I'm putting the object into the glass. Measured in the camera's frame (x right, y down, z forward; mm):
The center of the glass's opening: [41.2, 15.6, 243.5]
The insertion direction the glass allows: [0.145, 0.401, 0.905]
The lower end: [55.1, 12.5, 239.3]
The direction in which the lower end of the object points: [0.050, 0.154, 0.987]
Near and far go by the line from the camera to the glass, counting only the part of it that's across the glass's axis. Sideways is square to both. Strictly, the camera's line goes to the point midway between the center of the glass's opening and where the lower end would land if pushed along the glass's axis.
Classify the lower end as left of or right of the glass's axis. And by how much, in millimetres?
14.0 mm right
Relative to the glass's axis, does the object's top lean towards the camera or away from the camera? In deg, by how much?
14° towards
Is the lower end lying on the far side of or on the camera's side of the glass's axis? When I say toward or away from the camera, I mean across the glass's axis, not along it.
far side
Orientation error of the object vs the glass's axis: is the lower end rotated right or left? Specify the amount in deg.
8° left
